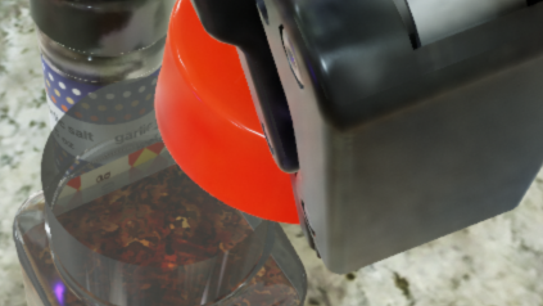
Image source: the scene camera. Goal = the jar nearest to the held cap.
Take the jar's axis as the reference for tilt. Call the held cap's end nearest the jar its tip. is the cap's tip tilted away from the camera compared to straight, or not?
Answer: no
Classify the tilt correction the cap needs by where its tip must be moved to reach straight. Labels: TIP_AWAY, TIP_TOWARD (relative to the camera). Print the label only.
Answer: TIP_AWAY
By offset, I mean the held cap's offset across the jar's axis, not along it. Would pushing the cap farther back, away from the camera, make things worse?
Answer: Yes
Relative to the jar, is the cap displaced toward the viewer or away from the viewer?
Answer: Away from the viewer
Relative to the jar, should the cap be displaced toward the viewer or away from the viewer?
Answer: Toward the viewer
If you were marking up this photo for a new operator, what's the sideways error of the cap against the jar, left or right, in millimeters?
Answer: Right, 25 mm
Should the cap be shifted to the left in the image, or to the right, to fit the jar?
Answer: It should be shifted to the left.
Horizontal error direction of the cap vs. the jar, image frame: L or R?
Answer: R
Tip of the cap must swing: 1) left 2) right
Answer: 2
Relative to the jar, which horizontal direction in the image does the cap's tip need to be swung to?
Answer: Right
